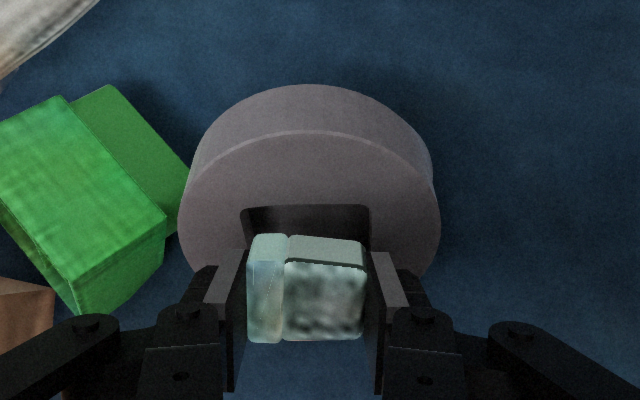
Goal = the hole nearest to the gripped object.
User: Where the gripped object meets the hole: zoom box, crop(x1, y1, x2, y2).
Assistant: crop(210, 110, 470, 370)
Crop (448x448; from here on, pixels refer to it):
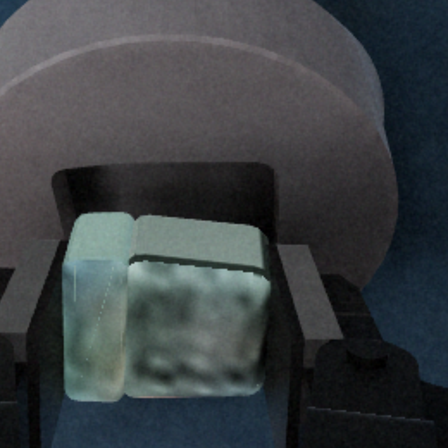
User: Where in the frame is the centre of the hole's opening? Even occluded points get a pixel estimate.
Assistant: (171, 226)
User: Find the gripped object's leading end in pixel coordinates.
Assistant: (168, 278)
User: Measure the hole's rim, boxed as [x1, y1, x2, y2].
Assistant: [51, 162, 278, 290]
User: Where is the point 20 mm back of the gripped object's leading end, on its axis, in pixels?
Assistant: (167, 336)
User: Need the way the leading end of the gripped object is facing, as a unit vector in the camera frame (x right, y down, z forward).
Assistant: [-0.01, -0.32, 0.95]
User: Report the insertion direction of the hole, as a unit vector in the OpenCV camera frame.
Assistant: [0.00, -0.65, 0.76]
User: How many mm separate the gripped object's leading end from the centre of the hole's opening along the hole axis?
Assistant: 6.8 mm
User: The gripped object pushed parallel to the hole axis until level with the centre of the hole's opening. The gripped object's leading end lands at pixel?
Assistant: (169, 249)
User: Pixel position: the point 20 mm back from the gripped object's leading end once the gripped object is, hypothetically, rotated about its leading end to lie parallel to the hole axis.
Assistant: (167, 373)
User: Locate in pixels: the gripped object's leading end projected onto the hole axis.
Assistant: (170, 254)
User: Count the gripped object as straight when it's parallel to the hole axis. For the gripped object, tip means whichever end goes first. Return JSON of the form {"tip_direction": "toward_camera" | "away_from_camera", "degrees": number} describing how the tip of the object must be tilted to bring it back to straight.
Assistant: {"tip_direction": "toward_camera", "degrees": 21}
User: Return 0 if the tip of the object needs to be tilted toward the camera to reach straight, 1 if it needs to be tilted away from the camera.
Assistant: 0
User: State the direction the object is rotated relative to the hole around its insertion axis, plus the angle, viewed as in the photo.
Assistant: clockwise, 8°
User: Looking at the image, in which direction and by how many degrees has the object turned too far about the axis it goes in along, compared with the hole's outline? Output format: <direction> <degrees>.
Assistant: clockwise 8
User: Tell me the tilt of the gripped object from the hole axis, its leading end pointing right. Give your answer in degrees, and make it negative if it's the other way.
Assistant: 0
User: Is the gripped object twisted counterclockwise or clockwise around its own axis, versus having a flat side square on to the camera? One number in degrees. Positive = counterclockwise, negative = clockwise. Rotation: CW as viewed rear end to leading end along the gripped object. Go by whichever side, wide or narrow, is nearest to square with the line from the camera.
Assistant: -1
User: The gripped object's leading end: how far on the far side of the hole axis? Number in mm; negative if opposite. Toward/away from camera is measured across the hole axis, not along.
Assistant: 5.9
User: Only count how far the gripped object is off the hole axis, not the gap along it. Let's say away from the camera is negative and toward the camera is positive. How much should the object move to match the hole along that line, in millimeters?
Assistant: +5.9 mm
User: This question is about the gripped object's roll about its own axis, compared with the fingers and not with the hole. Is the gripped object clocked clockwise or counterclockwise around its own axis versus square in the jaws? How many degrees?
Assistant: Clockwise, 1°
